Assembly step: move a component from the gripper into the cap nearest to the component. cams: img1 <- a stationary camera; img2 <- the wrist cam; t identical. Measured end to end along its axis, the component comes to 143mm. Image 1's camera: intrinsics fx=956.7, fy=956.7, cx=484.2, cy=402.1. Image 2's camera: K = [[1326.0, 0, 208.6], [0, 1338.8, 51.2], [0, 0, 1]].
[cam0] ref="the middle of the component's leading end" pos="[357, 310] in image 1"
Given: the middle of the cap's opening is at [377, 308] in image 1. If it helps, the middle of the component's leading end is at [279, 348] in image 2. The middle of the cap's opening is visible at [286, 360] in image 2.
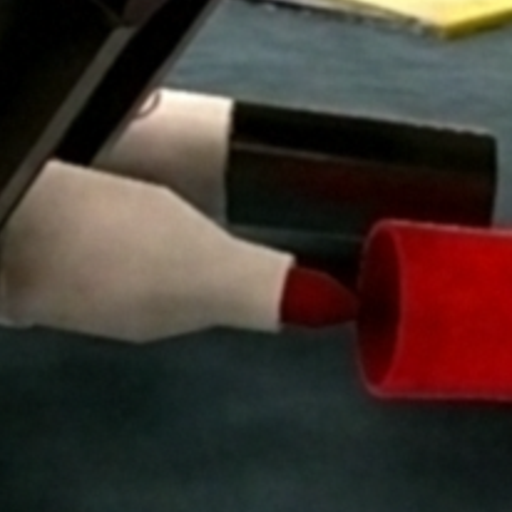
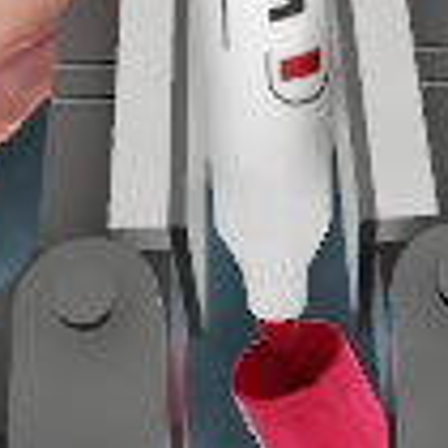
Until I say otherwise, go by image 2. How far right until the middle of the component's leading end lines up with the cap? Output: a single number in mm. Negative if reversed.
0.1
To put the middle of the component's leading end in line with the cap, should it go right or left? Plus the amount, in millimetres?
0.1 mm right
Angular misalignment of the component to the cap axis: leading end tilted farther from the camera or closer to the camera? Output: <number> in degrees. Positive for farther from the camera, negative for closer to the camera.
6
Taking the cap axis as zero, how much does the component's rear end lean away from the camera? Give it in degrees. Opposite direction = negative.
-6
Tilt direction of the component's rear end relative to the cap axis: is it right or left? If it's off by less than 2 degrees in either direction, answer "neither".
right
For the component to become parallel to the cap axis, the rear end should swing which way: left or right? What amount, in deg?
20 degrees left
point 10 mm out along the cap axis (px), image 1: [256, 301]
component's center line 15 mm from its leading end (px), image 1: [177, 271]
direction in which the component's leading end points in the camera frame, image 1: [0.98, 0.20, 0.08]
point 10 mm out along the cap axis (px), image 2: [252, 292]
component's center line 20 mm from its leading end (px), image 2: [272, 196]
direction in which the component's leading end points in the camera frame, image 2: [0.06, 0.92, 0.38]
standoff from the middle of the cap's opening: 1.7 mm
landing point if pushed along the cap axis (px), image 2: [284, 360]
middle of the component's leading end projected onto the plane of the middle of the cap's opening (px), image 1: [377, 311]
